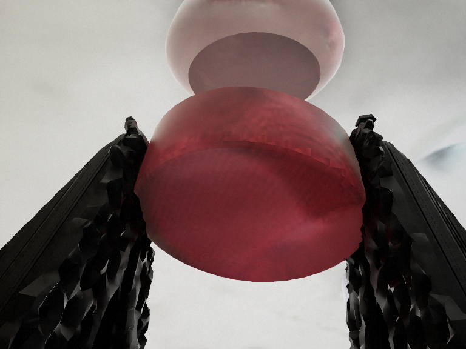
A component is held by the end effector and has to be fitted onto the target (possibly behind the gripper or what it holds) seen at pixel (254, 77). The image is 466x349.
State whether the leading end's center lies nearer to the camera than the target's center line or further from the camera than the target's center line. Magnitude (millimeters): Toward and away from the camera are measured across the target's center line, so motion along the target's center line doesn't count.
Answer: Further, 1 mm

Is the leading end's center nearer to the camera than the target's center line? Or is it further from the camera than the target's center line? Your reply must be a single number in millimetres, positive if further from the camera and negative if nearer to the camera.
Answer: +1

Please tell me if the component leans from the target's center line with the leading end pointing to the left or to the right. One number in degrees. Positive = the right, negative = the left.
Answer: +4

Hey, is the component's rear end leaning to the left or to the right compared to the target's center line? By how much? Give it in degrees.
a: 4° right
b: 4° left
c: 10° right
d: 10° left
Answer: b

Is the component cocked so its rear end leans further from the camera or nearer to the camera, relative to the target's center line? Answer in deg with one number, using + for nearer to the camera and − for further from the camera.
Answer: +2

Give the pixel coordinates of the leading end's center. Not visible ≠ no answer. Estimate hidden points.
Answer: [252, 163]

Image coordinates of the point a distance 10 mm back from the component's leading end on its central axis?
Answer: [247, 206]

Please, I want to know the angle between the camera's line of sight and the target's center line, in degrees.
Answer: 31°

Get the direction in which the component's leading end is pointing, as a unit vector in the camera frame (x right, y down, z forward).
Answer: [0.10, -0.66, 0.74]

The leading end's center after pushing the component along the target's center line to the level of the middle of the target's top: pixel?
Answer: [251, 79]

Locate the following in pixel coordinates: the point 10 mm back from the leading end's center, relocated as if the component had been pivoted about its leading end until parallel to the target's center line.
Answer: [252, 208]
